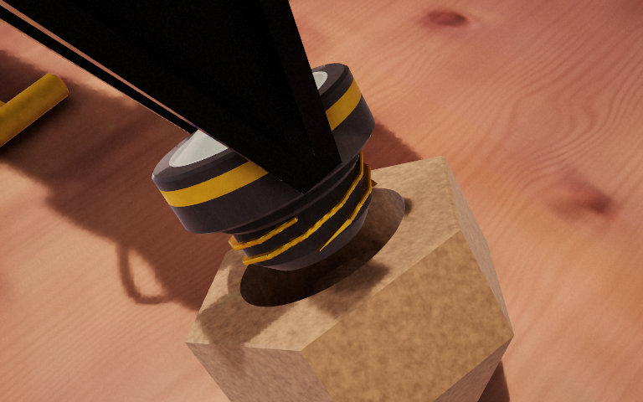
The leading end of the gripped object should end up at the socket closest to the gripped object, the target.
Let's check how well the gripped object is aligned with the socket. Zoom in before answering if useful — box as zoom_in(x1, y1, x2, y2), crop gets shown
zoom_in(150, 22, 530, 402)
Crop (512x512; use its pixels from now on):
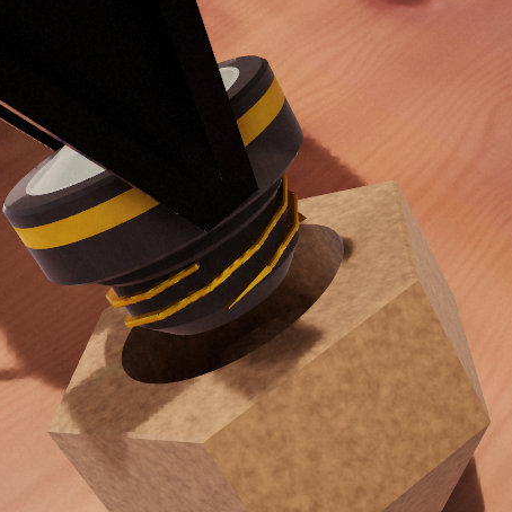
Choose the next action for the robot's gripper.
Move the gripped object 15.7 mm to the far side. Then push it straight in.
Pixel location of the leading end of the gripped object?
(225, 289)
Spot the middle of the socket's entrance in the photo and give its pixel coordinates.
(229, 297)
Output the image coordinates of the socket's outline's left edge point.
(121, 364)
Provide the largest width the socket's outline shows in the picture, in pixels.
254 px
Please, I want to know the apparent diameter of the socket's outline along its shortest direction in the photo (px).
102 px
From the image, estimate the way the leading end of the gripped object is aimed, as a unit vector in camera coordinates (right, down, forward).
[0.46, 0.82, 0.35]
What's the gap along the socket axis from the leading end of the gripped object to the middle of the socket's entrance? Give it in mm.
8.5 mm
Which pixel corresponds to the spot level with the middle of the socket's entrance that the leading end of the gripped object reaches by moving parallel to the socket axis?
(247, 324)
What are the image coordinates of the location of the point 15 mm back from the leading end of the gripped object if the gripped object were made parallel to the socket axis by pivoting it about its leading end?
(185, 224)
